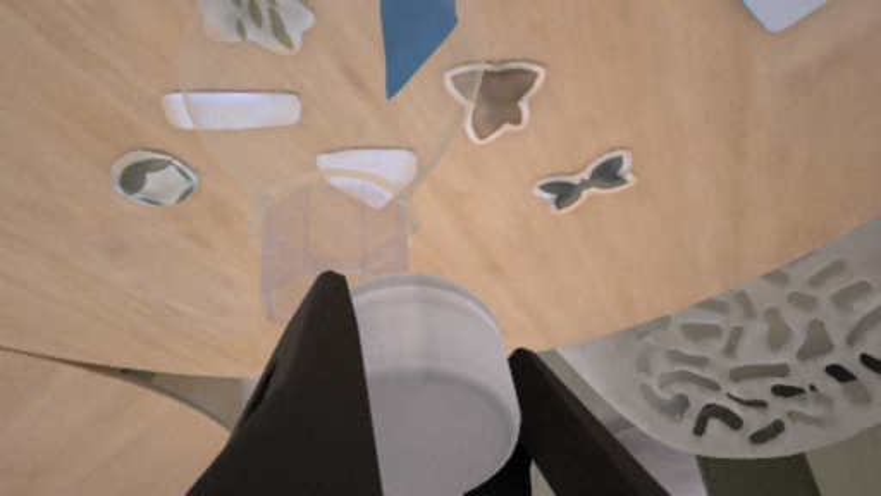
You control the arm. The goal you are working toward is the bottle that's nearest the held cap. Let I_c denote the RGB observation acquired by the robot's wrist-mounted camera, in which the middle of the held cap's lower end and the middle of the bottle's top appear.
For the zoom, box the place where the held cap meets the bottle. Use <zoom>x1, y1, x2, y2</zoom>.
<zoom>250, 46, 700, 496</zoom>
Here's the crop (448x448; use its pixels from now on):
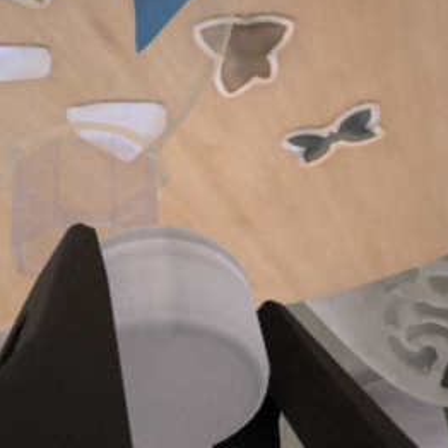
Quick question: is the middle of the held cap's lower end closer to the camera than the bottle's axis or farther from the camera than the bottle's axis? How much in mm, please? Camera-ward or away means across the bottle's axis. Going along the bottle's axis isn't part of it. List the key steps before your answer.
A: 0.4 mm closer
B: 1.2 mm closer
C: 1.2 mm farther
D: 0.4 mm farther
Leading end at [153, 293], bottle at [87, 256]
Gap along the axis ≈ 8.2 mm
Pushed straight on, it lands at [150, 250]
Its miss has a component of 3.1 px closer to the camera
Scale that way ≈ 2.65 px/mm
Offset = 3.1 / 2.65 = 1.2 mm
Answer: B
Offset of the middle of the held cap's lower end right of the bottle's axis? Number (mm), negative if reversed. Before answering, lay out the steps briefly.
Leading end at [153, 293], bottle at [87, 256]
Gap along the axis ≈ 8.2 mm
Pushed straight on, it lands at [150, 250]
Its miss has a component of 63.5 px right
Scale that way ≈ 5.69 px/mm
Offset = 63.5 / 5.69 = 11.2 mm
Answer: 11.2
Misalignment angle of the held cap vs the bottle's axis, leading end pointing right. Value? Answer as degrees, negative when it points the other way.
2
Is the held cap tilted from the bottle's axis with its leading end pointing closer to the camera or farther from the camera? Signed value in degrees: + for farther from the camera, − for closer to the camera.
22
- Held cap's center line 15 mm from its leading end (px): [157, 362]
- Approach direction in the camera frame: [-0.09, -0.84, 0.53]
